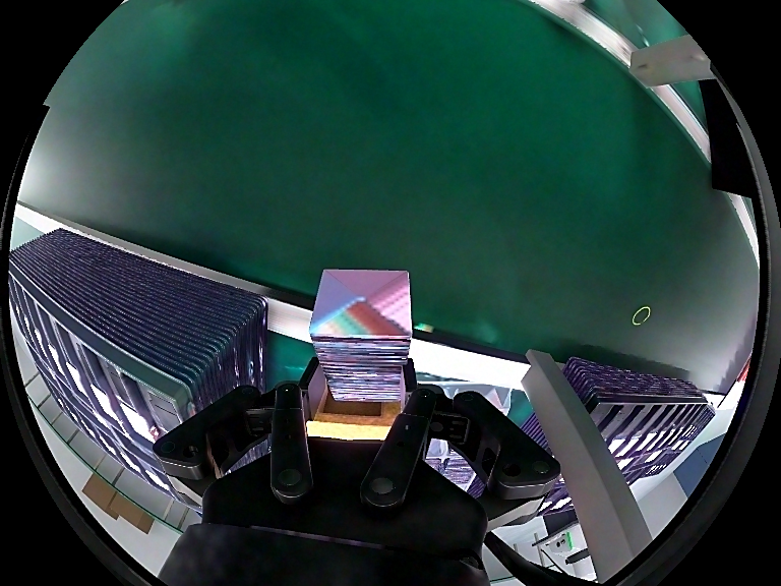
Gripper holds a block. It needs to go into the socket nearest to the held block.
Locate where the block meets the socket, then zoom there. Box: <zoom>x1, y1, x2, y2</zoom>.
<zoom>180, 190, 440, 450</zoom>
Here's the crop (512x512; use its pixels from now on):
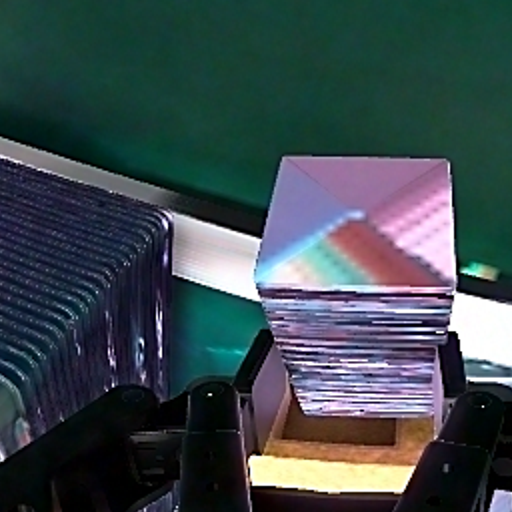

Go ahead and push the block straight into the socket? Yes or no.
No. Tilt the block's back end 3° to the right and 23° away from the viewer, pivoting on its leading end. Shift the block 15 mm to the left and 3 mm toward the viewer. Then slide it straight in.

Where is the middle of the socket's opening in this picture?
(335, 401)

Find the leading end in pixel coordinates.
(370, 364)

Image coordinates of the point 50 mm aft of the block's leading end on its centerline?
(364, 295)

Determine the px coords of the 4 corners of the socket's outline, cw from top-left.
(286, 361), (398, 367), (395, 446), (264, 437)

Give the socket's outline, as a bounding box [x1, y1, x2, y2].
[264, 361, 398, 446]

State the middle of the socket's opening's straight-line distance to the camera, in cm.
22.3 cm

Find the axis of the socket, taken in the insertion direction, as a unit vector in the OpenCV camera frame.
[-0.03, 0.91, 0.41]

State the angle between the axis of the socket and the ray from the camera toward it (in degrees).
45°

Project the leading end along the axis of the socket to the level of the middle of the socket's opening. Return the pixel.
(370, 395)

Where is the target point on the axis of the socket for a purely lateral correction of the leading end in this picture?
(333, 370)

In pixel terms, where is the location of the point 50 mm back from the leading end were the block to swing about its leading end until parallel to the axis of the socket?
(368, 254)
